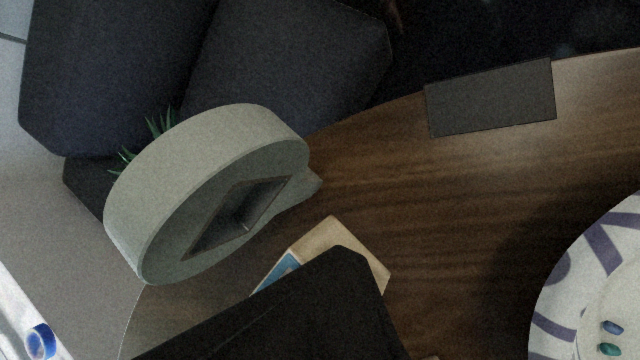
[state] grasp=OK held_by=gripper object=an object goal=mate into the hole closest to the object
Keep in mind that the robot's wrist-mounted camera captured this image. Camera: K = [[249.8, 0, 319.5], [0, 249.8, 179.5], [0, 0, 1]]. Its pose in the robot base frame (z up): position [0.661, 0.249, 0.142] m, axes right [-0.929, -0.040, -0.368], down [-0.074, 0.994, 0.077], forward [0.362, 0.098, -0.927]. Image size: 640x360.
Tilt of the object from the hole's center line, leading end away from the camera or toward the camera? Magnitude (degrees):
Toward, 0.8°
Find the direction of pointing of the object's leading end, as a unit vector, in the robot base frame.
[0.79, -0.61, 0.01]
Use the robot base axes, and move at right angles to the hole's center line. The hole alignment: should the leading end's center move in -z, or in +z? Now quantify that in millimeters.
+z, 2.9 mm
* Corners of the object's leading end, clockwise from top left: (283, 250), (331, 212), (294, 256), (242, 302)
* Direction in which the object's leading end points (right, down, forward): [-0.71, -0.67, 0.21]
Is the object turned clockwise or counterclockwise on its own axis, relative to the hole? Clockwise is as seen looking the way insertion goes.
Counterclockwise
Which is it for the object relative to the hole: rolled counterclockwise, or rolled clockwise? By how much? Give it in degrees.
Counterclockwise, 10.2°
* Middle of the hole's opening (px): (243, 213)
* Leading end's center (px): (290, 254)
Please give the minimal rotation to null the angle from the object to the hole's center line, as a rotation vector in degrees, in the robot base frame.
[0, 1, 0]
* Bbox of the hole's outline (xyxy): [186, 178, 288, 257]
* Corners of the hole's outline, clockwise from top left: (233, 187), (288, 178), (249, 230), (186, 257)
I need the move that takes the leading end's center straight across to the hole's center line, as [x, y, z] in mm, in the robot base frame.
[0.4, 0.6, 2.9]
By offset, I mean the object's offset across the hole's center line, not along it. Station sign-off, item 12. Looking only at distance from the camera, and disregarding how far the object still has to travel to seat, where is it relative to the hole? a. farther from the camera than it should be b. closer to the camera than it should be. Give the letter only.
a
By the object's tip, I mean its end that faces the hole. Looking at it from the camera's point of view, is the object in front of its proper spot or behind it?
behind
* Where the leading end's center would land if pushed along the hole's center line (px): (249, 210)
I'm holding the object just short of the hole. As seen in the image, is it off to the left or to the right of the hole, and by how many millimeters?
To the right, 2.2 mm
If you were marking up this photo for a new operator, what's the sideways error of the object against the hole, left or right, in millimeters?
Right, 2.2 mm
